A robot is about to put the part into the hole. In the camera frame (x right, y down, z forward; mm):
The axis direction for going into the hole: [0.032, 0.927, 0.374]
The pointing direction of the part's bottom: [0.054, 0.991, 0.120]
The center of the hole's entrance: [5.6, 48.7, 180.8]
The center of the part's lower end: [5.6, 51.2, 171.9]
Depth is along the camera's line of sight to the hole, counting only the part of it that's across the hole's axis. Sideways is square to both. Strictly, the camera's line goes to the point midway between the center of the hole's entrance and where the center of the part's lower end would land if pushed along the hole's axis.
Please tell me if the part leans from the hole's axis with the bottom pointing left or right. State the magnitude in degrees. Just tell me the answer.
Right, 2 degrees
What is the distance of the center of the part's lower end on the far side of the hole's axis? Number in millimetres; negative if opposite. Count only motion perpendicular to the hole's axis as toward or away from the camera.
-9.2
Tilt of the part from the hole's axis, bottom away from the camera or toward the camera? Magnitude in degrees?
Toward, 15 degrees
